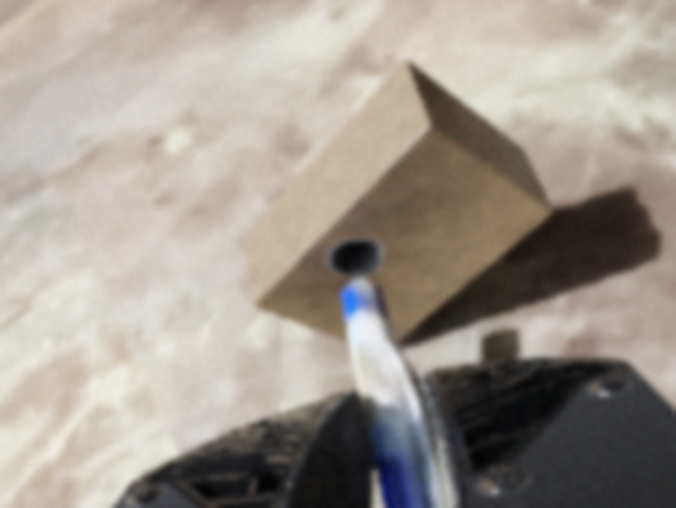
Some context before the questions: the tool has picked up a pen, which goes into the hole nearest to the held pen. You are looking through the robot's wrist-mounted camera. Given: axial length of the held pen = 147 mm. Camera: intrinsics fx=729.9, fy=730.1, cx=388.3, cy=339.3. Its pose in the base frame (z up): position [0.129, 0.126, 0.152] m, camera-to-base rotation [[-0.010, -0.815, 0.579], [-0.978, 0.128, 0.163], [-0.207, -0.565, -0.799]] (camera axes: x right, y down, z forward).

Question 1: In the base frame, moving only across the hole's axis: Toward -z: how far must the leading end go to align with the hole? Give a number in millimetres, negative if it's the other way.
-1.7
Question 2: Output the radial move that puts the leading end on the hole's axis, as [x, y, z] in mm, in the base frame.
[0.1, -0.3, 1.7]
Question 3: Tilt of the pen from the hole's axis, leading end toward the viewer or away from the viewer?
Toward
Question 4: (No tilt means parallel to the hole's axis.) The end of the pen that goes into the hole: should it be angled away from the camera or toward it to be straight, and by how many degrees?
Away from the camera, 11°
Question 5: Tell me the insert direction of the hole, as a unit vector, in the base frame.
[0.98, 0.19, 0.00]
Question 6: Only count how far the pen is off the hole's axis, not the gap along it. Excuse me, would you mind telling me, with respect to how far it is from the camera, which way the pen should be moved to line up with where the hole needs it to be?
Nearer the camera
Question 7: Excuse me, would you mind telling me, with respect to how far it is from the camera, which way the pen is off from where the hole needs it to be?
Too far from the camera
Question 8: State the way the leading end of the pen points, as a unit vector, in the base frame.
[0.97, 0.16, 0.19]
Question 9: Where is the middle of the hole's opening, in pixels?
(355, 259)
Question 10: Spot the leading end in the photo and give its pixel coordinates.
(360, 285)
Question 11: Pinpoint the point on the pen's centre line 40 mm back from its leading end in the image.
(399, 463)
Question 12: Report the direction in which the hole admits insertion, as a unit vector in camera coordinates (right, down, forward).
[-0.20, -0.78, 0.60]
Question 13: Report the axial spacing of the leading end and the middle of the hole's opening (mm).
6.1 mm
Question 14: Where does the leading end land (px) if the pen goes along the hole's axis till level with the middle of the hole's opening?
(355, 264)
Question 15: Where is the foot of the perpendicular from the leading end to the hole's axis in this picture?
(360, 279)
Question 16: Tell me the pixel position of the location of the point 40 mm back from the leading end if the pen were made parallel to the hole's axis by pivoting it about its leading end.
(399, 447)
